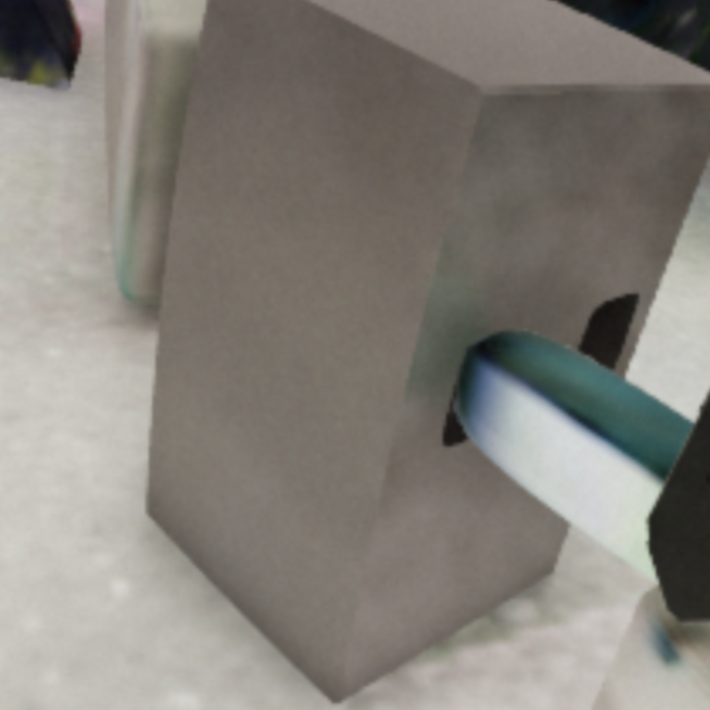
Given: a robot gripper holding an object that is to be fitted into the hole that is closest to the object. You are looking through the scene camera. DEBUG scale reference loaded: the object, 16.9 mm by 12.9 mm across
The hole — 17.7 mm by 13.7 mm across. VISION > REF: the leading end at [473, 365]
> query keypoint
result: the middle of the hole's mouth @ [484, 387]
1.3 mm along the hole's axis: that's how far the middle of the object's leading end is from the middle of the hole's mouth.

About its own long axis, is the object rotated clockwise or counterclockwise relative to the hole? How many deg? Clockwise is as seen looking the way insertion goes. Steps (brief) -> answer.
Across its leading end, its midline runs from [465, 399] to [481, 329]
Matched to the hole, that would run from [463, 400] to [484, 328]
So it's rolled about 5° counterclockwise
So: counterclockwise, 5°

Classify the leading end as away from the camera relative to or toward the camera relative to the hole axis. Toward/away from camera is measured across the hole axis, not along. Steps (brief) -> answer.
Leading end at [473, 365], hole at [484, 387]
Gap along the axis ≈ 1.3 mm
Pushed straight in, it lands at [466, 360]
Its miss has a component of 30.4 px toward the camera
Scale that way ≈ 3.69 px/mm
Offset = 30.4 / 3.69 = 8.2 mm
So: toward

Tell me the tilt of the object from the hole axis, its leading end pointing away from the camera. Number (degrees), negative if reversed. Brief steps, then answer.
If it were straight, the object would be seen about 59° from end-on
It's seen about 61° from end-on
Its back end leans 61 - 59 = 2° away from the camera, so its leading end points toward the camera
So: -2
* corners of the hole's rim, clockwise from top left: [466, 344], [532, 323], [500, 426], [436, 453]
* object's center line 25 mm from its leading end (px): [621, 466]
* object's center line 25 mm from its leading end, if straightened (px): [618, 467]
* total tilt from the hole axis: 2°
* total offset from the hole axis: 8.4 mm
